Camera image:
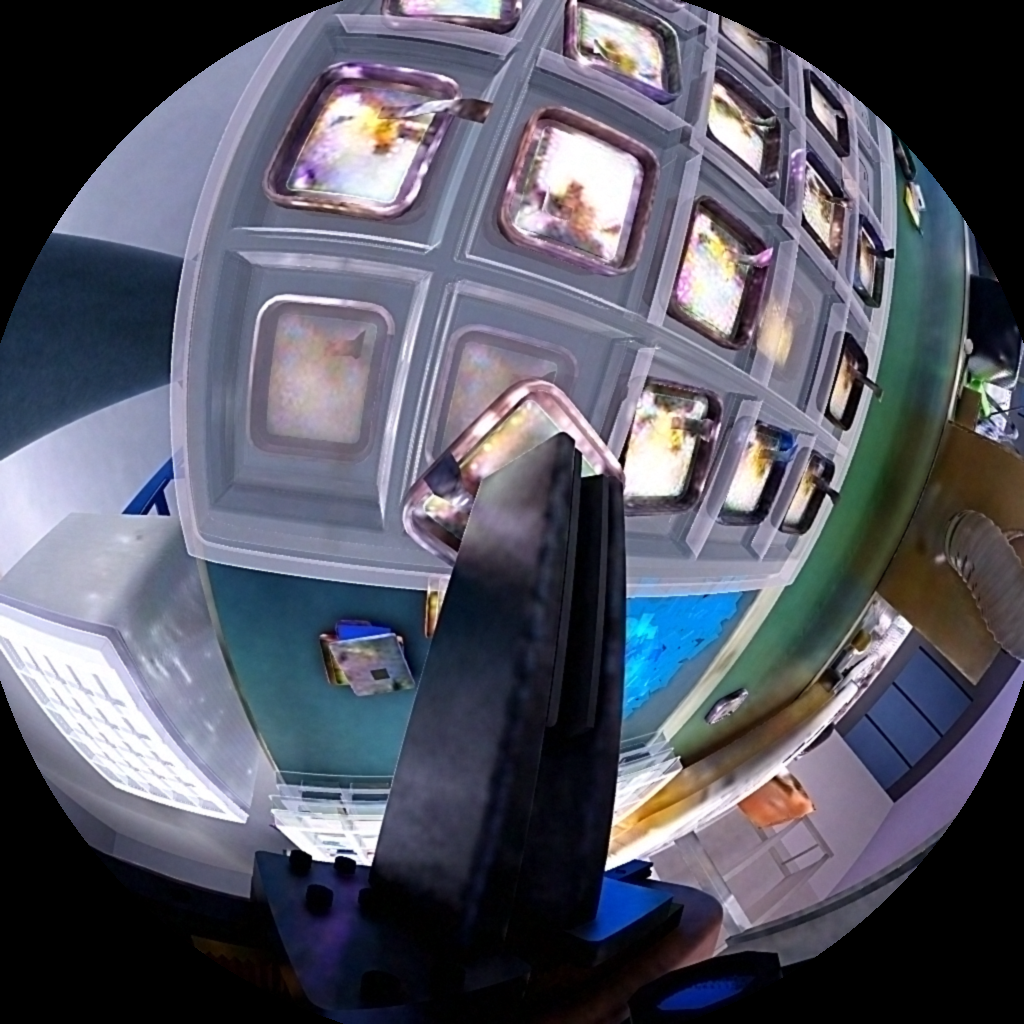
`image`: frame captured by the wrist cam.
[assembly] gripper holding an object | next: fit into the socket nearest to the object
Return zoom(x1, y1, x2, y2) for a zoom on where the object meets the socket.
zoom(230, 130, 770, 670)
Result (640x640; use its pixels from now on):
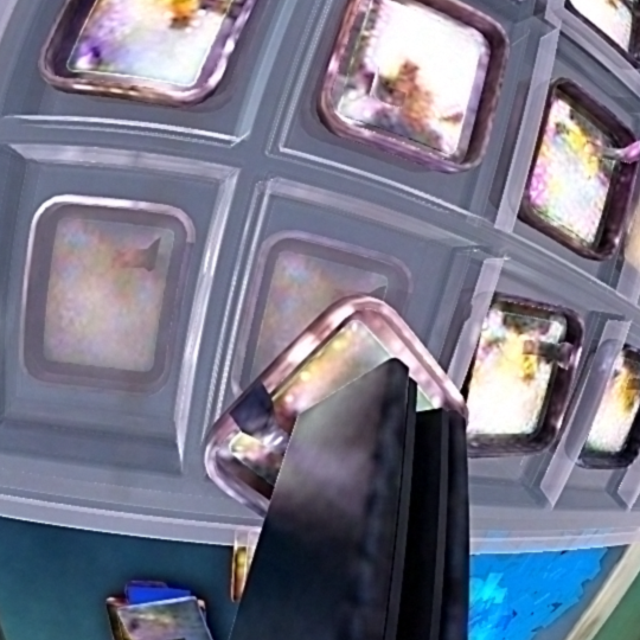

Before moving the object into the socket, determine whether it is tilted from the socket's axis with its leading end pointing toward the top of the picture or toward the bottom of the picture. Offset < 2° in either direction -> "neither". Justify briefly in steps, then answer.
Leading end at (335, 423)
10 mm back along its center line: (350, 444)
If it were straight, that would be at (349, 444)
The difference has a component of 0.3 px toward the bottom of the picture
At about 4.74 px/mm, that's 0.3 / 4.74 = 0.1 mm
Its tail end leans asin(0.1 / 10) = 1° that way, so its leading end points toward the top of the picture
Final answer: neither

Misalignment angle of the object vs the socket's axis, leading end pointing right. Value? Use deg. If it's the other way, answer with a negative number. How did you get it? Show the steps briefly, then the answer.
Leading end at (335, 423)
10 mm back along its center line: (350, 444)
If it were straight, that would be at (349, 444)
The difference has a component of 0.8 px right
At about 5.11 px/mm, that's 0.8 / 5.11 = 0.2 mm
Its tail end leans asin(0.2 / 10) = 1° that way, so its leading end points left
Final answer: -1

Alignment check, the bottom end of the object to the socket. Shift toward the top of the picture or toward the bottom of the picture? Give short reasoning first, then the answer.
Leading end at (335, 423), socket at (347, 356)
Gap along the axis ≈ 5.1 mm
Pushed straight in, it lands at (328, 414)
Its miss has a component of 56.0 px toward the bottom of the picture
Scale that way ≈ 4.41 px/mm
Offset = 56.0 / 4.41 = 12.7 mm
Final answer: Up

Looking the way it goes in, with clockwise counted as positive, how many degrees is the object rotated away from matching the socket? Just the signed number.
+32

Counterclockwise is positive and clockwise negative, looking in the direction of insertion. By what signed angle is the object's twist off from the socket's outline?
-32°
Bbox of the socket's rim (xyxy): [203, 171, 488, 498]
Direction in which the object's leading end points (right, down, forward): [-0.28, -0.46, 0.84]
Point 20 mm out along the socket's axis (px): (381, 387)
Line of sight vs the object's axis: 29°
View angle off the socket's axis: 23°
